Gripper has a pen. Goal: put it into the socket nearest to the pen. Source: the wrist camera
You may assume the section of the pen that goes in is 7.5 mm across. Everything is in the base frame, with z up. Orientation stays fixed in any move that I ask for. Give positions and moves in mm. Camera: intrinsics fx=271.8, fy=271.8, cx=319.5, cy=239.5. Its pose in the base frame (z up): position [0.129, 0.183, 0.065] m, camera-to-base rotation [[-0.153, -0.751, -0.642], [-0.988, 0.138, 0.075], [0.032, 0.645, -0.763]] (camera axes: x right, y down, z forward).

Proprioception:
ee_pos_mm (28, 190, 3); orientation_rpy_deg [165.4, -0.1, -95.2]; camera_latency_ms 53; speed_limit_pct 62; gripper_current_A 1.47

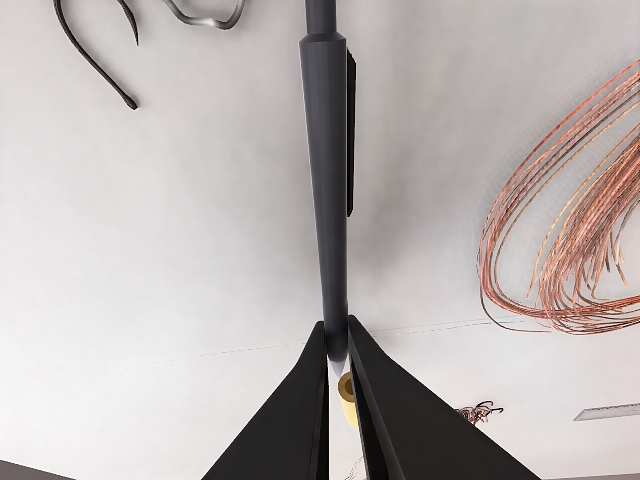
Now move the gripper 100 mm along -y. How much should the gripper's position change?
(0, -100, 0)
